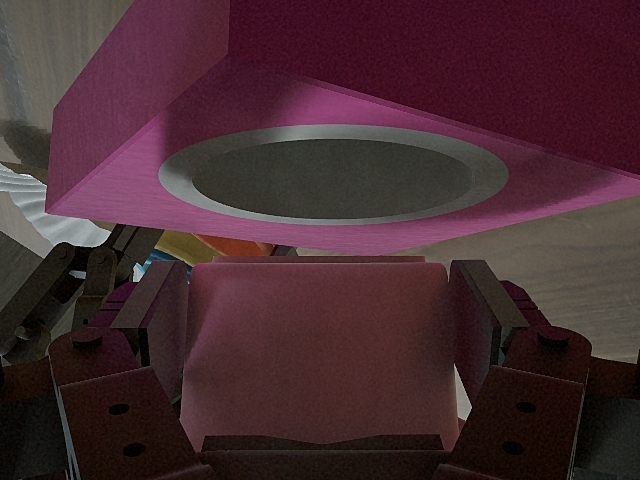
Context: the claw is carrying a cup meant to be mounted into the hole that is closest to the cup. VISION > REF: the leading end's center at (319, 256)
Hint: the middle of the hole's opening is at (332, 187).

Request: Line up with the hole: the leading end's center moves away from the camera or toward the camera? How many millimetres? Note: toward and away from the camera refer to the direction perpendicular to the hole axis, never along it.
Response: 5.4 mm toward

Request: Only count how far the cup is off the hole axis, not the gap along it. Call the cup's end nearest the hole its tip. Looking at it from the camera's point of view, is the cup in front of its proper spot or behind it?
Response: behind

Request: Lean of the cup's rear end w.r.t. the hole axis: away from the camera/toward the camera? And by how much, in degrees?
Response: 10° away

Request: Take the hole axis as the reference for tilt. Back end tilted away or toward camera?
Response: away
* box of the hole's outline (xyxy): [192, 139, 474, 219]
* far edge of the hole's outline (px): (331, 219)
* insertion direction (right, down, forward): [0.00, -0.98, 0.20]
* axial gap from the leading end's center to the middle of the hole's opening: 14.9 mm
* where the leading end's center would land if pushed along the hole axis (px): (319, 193)
